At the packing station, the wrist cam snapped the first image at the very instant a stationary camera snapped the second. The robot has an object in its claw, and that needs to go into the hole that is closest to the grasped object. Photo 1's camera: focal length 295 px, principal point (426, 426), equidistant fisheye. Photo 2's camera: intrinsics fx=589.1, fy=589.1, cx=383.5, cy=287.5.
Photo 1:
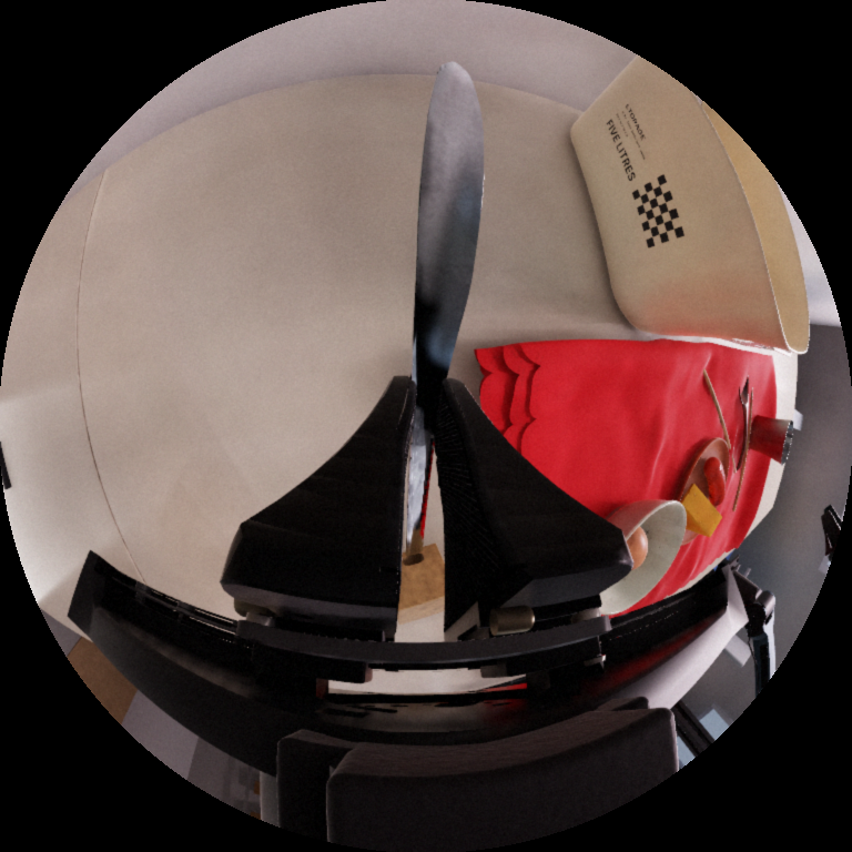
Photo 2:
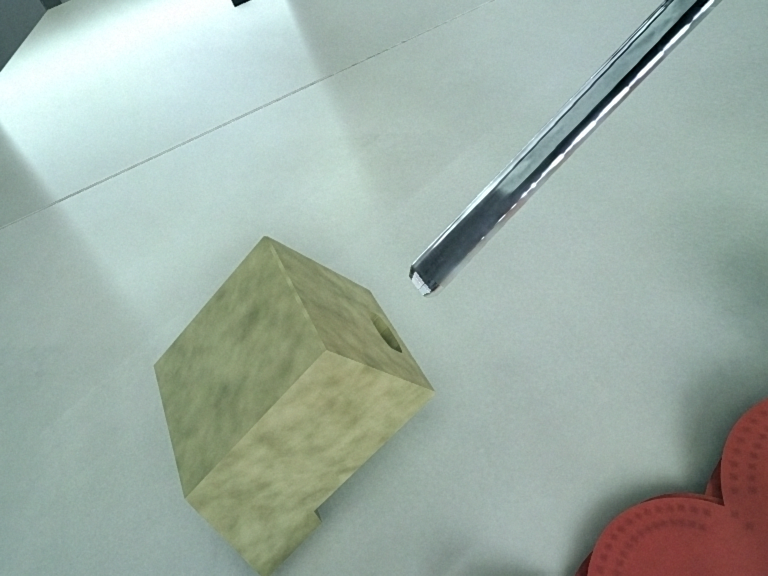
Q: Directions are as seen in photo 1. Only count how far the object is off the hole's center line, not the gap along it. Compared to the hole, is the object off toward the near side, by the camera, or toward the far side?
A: Toward the near side, 1.8 mm.
